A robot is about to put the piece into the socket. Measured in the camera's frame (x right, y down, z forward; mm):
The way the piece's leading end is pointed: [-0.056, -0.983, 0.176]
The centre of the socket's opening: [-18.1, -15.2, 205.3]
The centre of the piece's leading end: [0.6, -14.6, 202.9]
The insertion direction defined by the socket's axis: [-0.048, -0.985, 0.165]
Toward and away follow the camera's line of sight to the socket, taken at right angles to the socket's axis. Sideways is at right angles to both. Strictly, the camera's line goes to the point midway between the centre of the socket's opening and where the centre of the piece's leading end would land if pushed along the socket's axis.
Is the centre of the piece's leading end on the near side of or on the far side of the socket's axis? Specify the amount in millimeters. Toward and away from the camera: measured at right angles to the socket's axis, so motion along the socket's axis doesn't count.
3 mm to the near side
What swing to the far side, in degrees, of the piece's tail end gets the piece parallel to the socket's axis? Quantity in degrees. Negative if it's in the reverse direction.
1
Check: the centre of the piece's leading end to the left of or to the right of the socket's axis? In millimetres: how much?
18 mm right
